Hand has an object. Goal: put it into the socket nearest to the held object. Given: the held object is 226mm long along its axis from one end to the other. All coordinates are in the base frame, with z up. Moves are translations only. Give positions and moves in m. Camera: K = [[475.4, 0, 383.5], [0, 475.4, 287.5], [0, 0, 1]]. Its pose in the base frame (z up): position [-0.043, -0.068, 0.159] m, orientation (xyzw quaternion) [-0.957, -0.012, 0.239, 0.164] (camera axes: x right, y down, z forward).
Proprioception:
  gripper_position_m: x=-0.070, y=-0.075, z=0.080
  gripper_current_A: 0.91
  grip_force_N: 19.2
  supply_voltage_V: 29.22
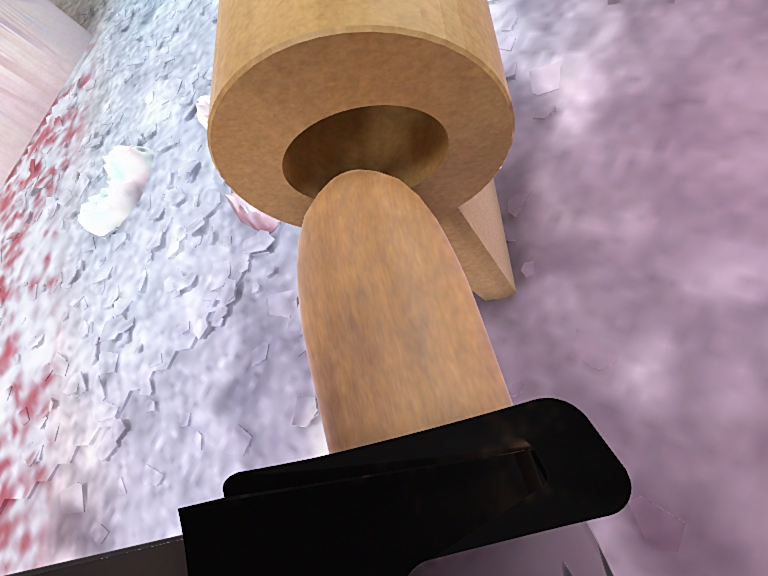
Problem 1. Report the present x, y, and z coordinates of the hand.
x=-0.070, y=-0.075, z=0.080
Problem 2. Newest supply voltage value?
29.22 V
